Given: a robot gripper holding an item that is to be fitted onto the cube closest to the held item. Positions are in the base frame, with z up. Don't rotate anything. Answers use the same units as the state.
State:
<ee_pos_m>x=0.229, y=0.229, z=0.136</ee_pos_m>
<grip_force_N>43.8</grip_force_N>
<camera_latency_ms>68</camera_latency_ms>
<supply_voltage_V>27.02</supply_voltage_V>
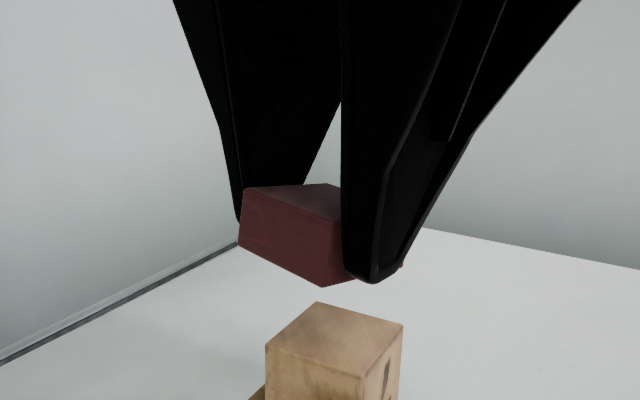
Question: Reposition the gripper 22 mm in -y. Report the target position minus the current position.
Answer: x=0.000, y=-0.022, z=0.000
